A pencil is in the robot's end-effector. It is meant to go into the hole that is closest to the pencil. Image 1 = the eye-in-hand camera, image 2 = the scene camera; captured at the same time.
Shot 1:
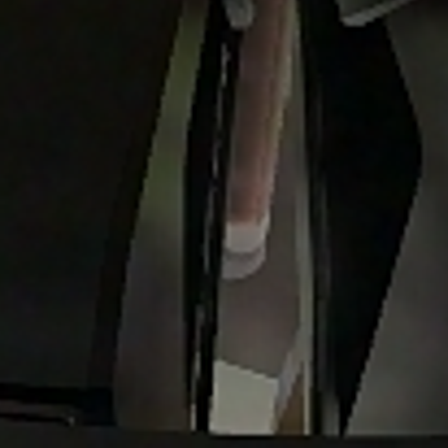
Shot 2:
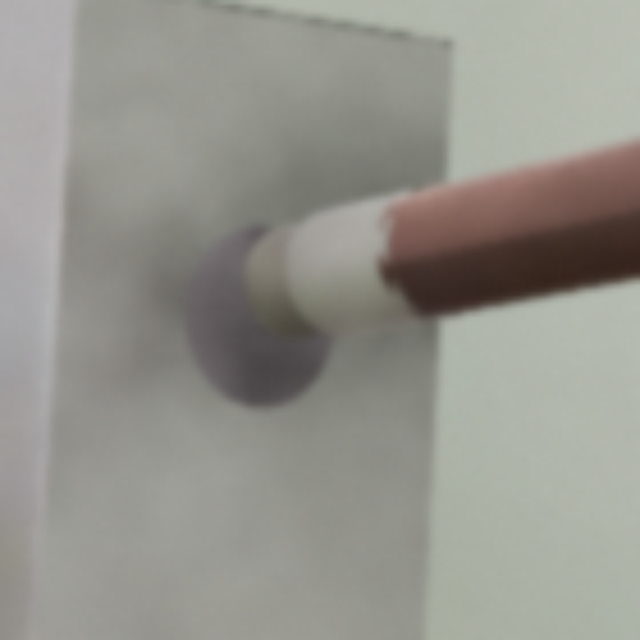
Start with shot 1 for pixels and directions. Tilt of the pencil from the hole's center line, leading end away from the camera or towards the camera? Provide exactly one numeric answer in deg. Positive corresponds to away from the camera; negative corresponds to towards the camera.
4.9
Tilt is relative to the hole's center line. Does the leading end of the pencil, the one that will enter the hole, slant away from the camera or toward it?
away
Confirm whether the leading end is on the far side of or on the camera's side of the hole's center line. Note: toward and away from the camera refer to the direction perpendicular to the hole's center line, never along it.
Camera's side
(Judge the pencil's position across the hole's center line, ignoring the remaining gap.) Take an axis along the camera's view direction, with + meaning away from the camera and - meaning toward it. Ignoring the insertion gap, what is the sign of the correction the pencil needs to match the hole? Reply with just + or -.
+
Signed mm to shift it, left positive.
1.6 mm
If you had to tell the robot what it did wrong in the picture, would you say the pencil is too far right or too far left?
I'd say it's too far right.
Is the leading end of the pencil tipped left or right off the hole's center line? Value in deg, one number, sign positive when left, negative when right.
-0.3
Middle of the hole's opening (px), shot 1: x=229, y=247
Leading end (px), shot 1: x=240, y=245
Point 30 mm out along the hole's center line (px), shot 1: x=238, y=147
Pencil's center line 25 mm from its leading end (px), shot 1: x=246, y=173
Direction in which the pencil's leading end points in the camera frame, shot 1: [-0.08, 0.62, 0.78]
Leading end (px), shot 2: x=282, y=285
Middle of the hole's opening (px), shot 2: x=261, y=317
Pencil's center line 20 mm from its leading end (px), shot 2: x=482, y=242
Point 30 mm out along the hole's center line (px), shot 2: x=569, y=300
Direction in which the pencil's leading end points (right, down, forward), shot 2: [-0.61, 0.14, 0.78]
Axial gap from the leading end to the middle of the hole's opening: 5.1 mm
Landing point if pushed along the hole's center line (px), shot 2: x=235, y=288
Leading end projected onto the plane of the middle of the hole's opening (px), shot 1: x=238, y=260
